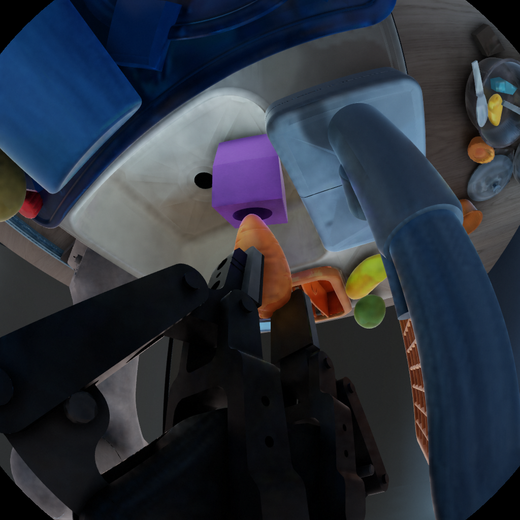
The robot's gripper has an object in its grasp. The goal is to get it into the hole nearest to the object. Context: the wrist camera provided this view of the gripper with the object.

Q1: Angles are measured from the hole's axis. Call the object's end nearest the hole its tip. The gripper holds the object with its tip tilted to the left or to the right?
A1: The tip is tilted to the left.
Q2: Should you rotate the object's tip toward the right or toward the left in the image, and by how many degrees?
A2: Toward the right, 6°
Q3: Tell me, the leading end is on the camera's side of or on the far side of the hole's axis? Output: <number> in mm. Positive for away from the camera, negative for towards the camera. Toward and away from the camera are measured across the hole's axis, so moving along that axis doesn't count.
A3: -17.6
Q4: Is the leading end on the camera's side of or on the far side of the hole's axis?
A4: camera's side
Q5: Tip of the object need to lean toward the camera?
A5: Yes
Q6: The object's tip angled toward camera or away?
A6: away
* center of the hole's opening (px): (252, 215)
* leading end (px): (251, 215)
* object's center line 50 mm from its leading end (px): (265, 301)
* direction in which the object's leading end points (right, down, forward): [-0.15, -0.95, 0.27]
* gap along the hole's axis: 6.4 mm
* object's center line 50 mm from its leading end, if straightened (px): (255, 302)
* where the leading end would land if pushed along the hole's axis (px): (251, 205)
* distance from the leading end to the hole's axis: 17.6 mm
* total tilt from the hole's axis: 9 degrees
